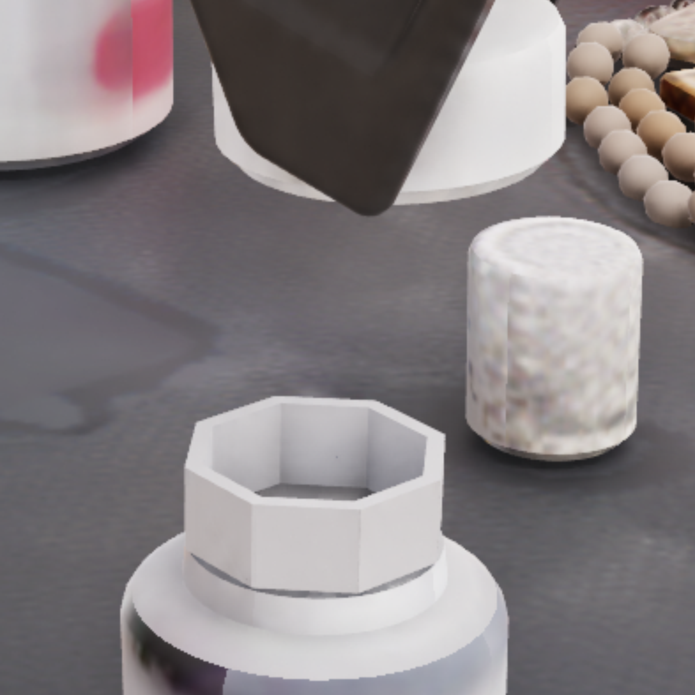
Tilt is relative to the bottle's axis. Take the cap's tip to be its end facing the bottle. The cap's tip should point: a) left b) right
a

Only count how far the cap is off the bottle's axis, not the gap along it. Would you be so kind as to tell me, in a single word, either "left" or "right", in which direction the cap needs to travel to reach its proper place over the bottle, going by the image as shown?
left

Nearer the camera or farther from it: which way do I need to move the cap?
Nearer the camera.
